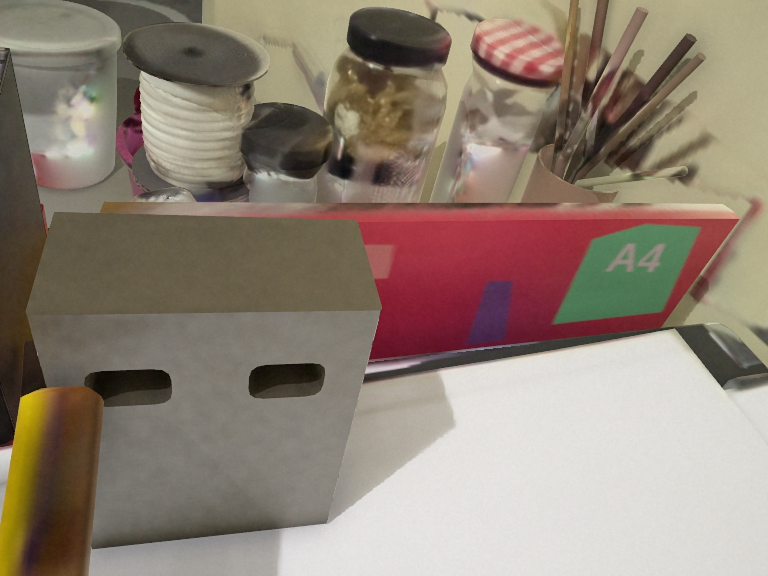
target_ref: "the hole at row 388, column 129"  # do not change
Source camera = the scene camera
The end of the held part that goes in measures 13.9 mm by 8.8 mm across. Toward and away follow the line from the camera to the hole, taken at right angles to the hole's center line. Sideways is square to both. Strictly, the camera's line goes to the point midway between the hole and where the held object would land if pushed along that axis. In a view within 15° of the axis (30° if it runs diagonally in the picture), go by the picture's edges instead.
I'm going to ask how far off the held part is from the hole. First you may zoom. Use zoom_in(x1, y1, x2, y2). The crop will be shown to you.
zoom_in(0, 156, 420, 576)
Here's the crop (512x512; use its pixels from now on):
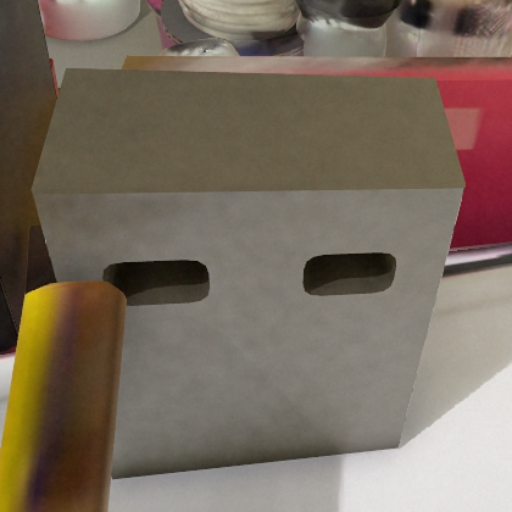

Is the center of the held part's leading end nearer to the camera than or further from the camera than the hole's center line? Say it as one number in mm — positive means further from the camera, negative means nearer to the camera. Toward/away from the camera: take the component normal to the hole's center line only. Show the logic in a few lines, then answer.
Leading end at (78, 287), hole at (157, 283)
Gap along the axis ≈ 6.7 mm
Pushed straight in, it lands at (85, 254)
Its miss has a component of 23.6 px nearer to the camera
Scale that way ≈ 3.77 px/mm
Offset = 23.6 / 3.77 = 6.3 mm
Final answer: -6.3

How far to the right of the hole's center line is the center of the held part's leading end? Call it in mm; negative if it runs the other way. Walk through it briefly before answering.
Leading end at (78, 287), hole at (157, 283)
Gap along the axis ≈ 6.7 mm
Pushed straight in, it lands at (85, 254)
Its miss has a component of 75.9 px to the left
Scale that way ≈ 6.43 px/mm
Offset = 75.9 / 6.43 = 11.8 mm
Final answer: -11.8

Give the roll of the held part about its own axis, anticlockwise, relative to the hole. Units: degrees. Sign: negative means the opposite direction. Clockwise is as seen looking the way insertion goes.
3

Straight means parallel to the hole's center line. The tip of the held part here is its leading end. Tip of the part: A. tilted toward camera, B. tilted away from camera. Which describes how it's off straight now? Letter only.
A

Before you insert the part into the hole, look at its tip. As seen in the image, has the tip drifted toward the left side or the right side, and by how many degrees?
The left side, 3 degrees

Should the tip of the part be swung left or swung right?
It should be swung right.

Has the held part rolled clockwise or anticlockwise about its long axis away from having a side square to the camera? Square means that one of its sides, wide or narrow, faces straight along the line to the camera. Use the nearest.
anticlockwise
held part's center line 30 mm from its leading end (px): (53, 491)
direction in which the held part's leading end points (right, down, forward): [-0.14, -0.86, 0.49]
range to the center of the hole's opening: 14.5 cm
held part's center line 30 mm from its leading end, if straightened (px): (42, 471)
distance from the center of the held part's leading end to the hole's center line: 13.4 mm
